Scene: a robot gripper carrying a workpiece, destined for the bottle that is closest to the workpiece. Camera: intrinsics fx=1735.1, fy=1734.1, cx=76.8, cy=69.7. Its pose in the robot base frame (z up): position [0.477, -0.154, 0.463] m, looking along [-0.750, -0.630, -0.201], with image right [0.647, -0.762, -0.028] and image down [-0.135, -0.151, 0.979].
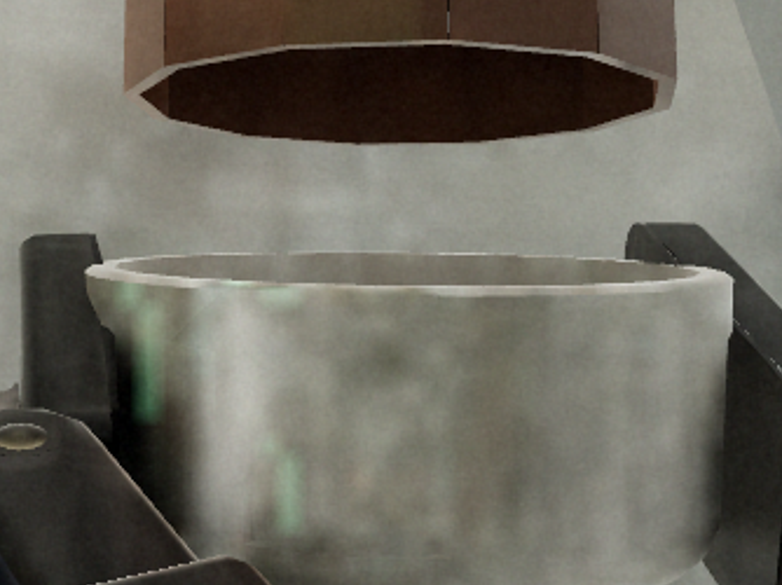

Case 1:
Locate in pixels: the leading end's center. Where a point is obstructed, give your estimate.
(398, 266)

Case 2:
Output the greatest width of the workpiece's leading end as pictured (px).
646 px

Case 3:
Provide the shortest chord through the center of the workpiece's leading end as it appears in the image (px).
36 px

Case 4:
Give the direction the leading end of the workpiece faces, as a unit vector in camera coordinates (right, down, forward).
[0.00, -1.00, 0.06]

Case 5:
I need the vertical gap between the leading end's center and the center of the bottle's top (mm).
14.4 mm

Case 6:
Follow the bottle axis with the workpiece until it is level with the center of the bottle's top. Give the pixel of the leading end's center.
(396, 103)

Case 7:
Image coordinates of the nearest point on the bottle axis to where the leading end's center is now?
(395, 266)

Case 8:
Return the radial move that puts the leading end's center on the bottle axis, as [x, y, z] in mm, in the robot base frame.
[-0.1, 0.3, 0.0]

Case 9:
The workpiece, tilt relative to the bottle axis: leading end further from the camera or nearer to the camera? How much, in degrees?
nearer, 9°

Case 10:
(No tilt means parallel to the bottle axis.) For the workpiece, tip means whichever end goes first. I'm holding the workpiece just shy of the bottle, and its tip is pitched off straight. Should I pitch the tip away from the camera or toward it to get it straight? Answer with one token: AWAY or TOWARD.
AWAY

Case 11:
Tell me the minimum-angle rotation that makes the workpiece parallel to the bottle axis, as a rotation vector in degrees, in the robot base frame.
[-7, 5, 0]

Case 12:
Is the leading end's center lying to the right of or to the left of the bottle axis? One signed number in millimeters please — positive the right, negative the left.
0.3

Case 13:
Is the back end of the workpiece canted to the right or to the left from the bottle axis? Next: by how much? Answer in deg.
0°

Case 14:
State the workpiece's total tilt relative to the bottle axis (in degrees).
9°
